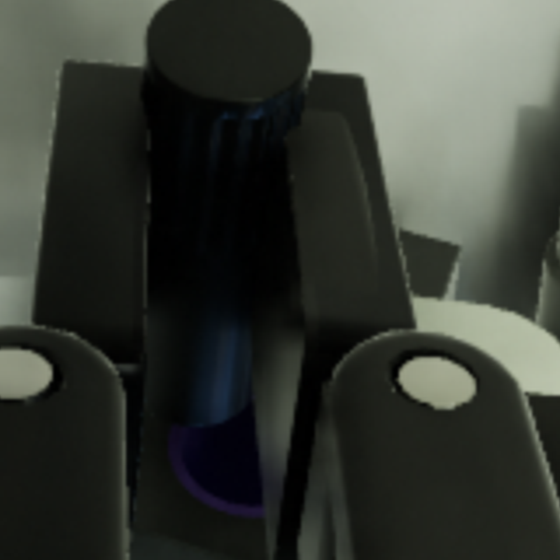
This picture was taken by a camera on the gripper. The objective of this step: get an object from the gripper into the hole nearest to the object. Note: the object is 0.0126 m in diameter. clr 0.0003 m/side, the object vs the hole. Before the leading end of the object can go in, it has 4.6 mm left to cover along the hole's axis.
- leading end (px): (192, 369)
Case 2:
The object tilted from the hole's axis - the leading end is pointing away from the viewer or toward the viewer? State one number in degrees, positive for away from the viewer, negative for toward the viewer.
4
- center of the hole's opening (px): (253, 443)
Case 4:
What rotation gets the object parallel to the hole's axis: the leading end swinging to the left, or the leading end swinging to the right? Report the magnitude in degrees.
3° right
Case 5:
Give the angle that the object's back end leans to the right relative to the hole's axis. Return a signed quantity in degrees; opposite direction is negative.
3
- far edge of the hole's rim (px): (254, 384)
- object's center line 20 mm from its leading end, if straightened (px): (195, 216)
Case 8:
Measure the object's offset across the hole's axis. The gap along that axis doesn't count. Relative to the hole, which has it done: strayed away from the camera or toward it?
away
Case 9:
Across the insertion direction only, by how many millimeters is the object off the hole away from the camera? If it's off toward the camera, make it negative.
+5 mm
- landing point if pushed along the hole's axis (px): (191, 400)
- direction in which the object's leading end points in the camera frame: [-0.11, 0.73, 0.68]
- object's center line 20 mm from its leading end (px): (208, 228)
